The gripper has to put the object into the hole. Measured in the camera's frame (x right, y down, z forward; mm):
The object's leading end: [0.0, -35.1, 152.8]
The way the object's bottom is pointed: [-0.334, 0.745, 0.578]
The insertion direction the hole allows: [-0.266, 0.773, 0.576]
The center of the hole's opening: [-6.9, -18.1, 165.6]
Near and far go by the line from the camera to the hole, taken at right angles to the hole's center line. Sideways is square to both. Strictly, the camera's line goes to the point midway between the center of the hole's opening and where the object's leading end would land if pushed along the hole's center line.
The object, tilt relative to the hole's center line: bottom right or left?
left

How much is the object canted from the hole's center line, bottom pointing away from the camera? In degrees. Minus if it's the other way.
1

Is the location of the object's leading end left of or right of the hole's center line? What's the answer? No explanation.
right
